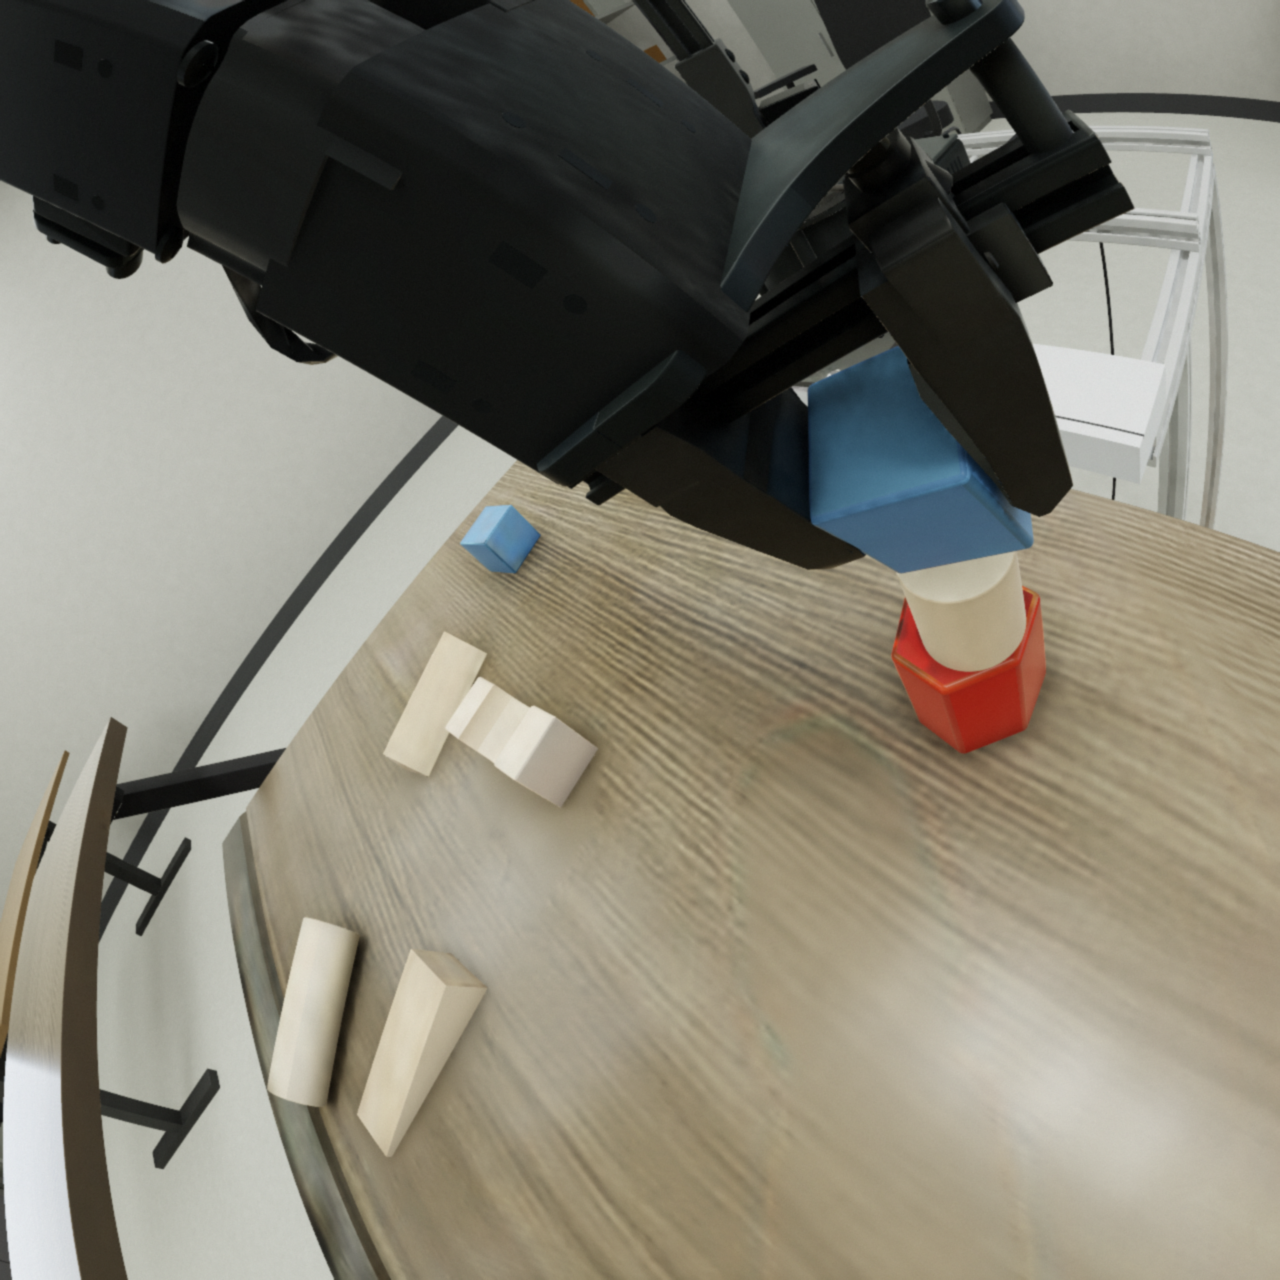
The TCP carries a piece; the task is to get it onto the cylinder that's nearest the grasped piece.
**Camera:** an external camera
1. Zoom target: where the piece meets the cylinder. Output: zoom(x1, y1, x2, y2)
zoom(670, 230, 1160, 720)
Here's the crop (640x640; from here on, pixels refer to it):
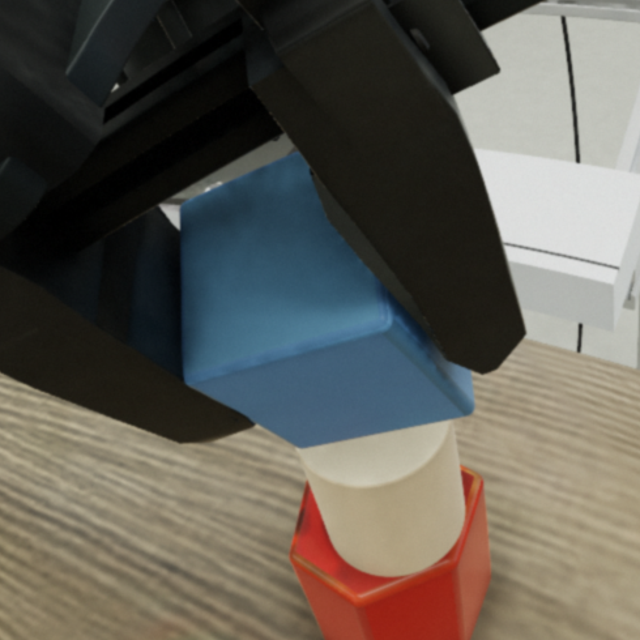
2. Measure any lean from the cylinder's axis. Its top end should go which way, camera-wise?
Away from the camera.
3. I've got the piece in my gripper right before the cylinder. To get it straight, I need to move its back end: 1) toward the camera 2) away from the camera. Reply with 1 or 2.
2
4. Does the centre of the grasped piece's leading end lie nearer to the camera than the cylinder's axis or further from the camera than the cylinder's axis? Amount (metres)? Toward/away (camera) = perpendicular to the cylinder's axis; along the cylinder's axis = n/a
0.0064 m nearer
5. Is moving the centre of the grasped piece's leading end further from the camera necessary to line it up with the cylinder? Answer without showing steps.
yes
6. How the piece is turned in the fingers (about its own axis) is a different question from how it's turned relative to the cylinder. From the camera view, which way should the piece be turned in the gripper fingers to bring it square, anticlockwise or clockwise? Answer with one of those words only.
anticlockwise
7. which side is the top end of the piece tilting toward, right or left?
left
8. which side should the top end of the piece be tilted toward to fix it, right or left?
right
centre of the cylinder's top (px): (370, 417)
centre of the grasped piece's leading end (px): (376, 345)
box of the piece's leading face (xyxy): [289, 235, 478, 453]
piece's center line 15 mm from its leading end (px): (328, 302)
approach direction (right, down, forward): [0.54, 0.54, 0.65]
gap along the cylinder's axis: 0.0220 m
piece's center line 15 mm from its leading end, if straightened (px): (353, 267)
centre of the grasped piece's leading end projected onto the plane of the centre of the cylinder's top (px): (401, 438)
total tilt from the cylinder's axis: 24 degrees
